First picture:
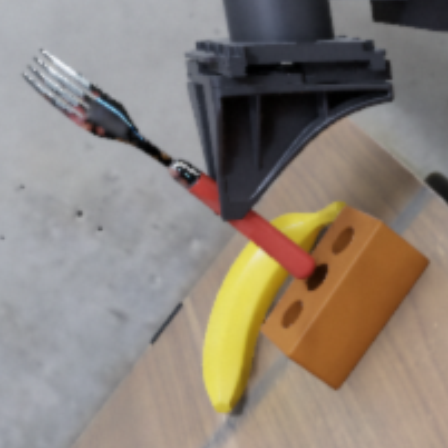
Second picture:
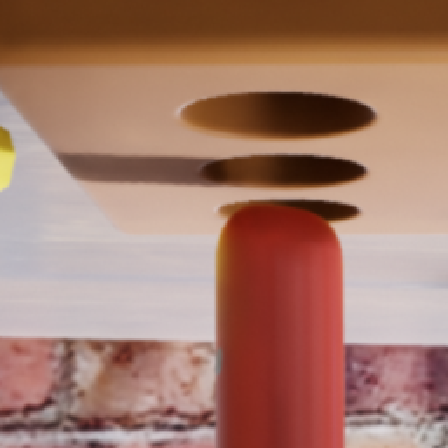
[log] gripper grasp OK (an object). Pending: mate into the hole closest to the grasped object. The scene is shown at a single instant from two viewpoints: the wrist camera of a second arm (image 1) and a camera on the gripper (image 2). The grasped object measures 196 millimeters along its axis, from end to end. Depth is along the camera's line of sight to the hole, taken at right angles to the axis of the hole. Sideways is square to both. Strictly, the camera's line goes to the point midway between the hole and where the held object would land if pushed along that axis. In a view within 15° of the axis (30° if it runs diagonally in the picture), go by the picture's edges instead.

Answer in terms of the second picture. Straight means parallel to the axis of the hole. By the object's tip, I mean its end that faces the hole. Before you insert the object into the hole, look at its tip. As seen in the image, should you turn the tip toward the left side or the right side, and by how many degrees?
The left side, 4 degrees

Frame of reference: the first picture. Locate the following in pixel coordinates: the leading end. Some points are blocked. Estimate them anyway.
[310, 273]

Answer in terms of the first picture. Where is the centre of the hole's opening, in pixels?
[317, 277]

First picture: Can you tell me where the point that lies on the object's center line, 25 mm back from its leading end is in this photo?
[278, 245]

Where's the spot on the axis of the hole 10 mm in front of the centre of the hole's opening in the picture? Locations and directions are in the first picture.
[304, 267]

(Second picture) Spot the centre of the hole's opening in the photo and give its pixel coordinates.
[283, 171]

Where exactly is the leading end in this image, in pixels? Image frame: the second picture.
[279, 209]

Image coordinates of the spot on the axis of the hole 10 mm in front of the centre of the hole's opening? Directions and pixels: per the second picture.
[283, 255]

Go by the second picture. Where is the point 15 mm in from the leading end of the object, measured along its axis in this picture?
[269, 336]

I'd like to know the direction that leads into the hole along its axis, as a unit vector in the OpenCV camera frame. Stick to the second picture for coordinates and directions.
[0.01, -0.93, 0.36]

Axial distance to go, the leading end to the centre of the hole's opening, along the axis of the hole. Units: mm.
4.5 mm

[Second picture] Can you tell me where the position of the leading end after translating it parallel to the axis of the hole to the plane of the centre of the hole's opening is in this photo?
[279, 172]

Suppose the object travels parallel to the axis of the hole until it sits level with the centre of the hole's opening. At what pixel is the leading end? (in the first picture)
[316, 277]
